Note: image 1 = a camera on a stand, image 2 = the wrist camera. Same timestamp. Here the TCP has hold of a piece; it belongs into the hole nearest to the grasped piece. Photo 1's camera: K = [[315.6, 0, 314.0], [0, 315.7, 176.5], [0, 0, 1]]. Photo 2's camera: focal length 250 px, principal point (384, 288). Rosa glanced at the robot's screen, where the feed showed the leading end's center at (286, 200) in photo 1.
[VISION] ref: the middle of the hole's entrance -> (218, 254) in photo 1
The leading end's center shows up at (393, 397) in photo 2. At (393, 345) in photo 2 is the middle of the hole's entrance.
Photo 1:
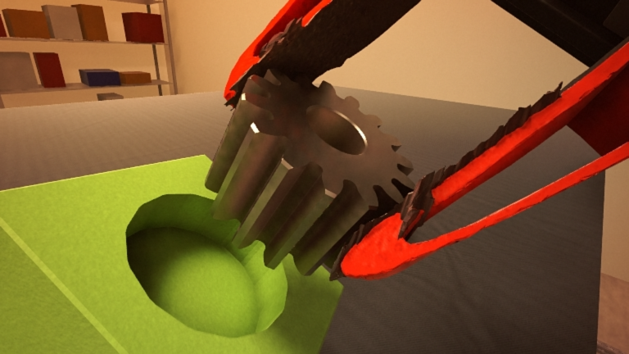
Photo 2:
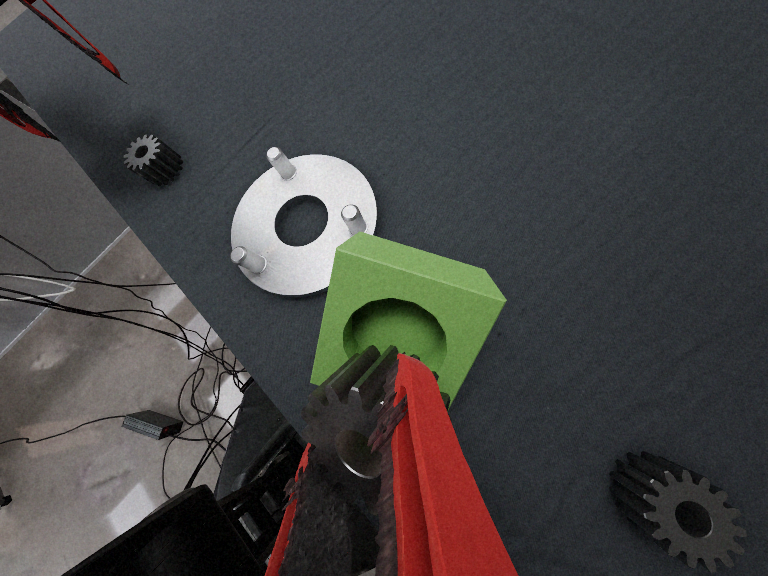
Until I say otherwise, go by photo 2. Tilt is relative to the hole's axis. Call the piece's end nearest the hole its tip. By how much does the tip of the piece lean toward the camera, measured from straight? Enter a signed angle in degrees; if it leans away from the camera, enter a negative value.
-4°
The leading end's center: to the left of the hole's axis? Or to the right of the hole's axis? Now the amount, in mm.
3.7 mm right
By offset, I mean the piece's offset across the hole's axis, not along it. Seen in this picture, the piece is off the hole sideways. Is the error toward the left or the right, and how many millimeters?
Toward the right, 3.7 mm
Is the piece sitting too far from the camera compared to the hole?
Yes
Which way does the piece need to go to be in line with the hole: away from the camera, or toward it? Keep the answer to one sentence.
It needs to go toward the camera.
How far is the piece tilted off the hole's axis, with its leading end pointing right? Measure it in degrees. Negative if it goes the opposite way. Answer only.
17
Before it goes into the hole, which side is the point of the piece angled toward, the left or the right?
It's angled toward the right.
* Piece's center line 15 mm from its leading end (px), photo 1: (313, 162)
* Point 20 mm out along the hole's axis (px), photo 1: (258, 203)
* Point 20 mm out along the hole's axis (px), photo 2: (387, 377)
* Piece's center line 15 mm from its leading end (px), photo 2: (375, 426)
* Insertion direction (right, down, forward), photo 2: [0.15, -0.37, 0.92]
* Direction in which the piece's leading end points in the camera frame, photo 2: [0.43, -0.24, 0.87]
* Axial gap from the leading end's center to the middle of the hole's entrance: 23.9 mm
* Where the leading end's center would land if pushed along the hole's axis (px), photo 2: (399, 356)
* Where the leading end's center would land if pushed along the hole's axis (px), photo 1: (237, 258)
